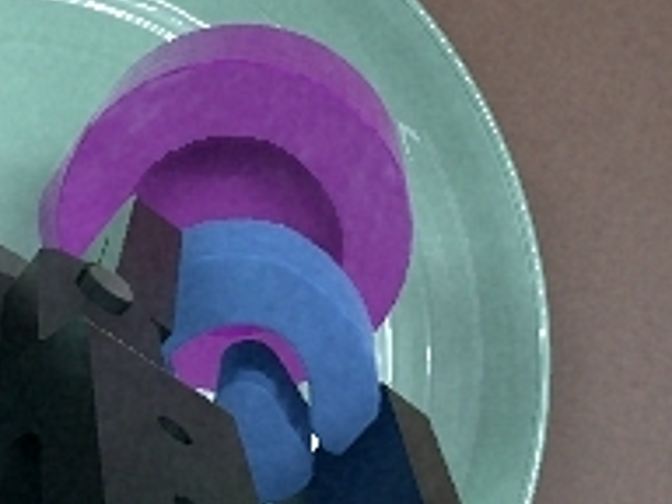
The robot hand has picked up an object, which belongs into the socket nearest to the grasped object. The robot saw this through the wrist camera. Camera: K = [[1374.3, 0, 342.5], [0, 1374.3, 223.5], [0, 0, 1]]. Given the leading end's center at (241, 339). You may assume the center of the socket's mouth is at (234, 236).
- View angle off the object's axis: 25°
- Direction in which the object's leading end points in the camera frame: [-0.01, -0.34, 0.94]
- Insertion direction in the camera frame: [-0.01, -0.34, 0.94]
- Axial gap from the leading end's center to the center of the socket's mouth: 47 mm
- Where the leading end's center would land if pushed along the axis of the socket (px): (260, 208)
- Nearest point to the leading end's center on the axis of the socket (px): (210, 373)
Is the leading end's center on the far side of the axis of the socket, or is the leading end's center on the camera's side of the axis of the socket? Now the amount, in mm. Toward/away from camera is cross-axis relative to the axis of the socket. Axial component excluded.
Camera's side, 5 mm
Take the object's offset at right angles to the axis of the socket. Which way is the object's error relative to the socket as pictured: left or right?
Right
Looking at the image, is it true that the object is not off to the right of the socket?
No
